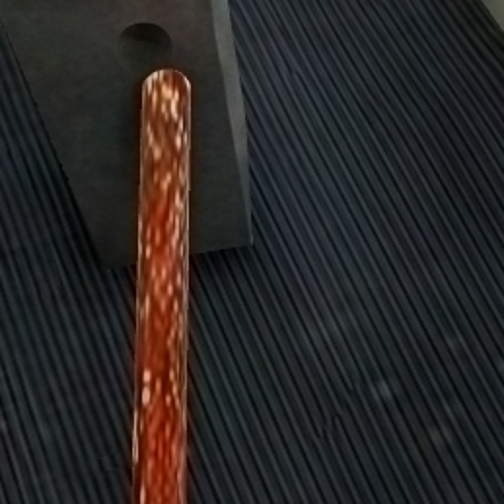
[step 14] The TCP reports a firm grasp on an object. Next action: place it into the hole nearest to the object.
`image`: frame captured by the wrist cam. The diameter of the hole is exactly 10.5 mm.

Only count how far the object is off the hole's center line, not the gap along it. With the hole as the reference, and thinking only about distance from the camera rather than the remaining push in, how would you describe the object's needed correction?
Closer to the camera
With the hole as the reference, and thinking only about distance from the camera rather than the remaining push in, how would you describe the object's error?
Further from the camera than the target
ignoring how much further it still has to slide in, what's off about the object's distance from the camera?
it's too far
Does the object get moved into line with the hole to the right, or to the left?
left
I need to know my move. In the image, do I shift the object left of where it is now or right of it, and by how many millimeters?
Left of it, 4.0 mm
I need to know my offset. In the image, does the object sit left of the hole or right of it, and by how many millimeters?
Right of it, 4.0 mm
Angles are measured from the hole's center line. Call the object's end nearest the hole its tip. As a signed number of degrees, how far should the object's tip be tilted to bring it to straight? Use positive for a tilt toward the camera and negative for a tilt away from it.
-8°
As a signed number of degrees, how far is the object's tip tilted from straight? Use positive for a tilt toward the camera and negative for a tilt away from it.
+8°
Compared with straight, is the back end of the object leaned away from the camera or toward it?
Away from the camera
